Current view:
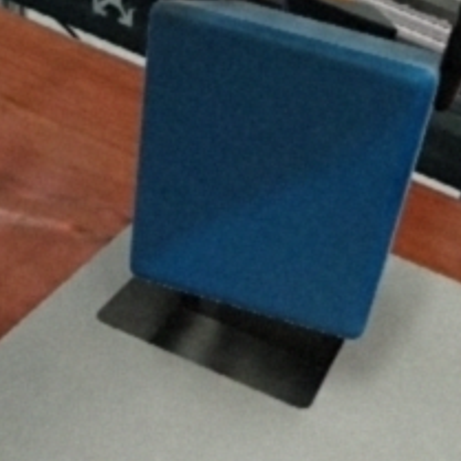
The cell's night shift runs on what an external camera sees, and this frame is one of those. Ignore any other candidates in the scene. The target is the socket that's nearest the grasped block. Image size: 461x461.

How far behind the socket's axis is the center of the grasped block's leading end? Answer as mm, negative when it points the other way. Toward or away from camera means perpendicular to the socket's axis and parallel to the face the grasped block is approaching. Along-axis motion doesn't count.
0.7
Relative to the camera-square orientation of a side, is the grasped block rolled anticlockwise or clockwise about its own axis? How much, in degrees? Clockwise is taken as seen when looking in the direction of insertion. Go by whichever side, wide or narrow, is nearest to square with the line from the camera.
clockwise, 10 degrees
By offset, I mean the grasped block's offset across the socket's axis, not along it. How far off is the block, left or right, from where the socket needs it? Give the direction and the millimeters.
2.6 mm right
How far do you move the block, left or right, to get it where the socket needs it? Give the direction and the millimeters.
2.6 mm left
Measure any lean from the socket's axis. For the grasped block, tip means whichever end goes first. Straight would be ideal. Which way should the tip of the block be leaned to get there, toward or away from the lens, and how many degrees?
Away from the lens, 13°
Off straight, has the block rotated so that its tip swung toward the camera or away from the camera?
Toward the camera
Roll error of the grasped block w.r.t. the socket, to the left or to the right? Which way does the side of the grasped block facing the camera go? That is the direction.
right
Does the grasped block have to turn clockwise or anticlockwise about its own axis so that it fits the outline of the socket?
clockwise
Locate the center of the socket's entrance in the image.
[243, 303]
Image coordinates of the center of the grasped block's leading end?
[270, 272]
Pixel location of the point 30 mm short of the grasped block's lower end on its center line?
[317, 38]
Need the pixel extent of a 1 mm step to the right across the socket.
6.8
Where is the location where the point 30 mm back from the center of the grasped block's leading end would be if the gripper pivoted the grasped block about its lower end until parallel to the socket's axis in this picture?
[326, 55]
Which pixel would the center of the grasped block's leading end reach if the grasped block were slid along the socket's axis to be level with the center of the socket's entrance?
[261, 305]
